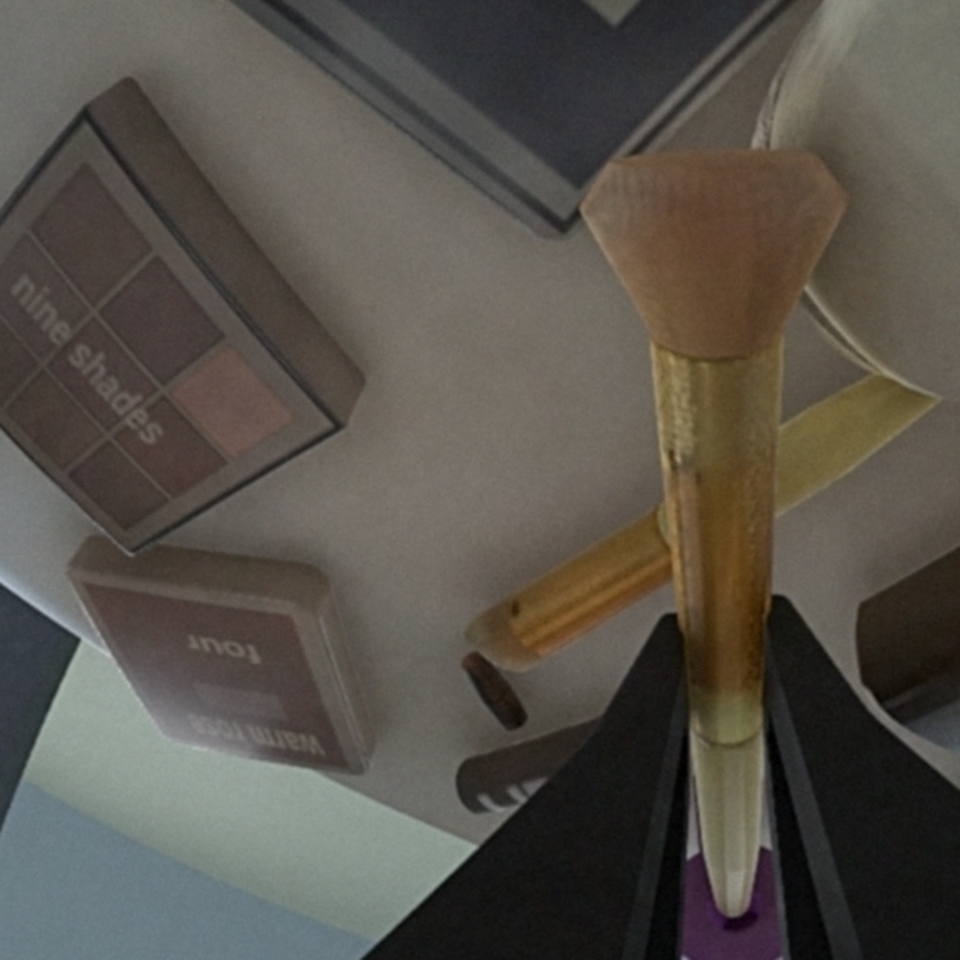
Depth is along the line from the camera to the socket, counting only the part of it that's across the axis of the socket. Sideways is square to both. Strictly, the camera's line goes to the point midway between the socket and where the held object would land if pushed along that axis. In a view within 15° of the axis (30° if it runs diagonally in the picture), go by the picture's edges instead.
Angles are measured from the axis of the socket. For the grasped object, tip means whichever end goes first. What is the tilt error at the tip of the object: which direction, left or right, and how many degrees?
Left, 6°
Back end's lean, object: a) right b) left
a
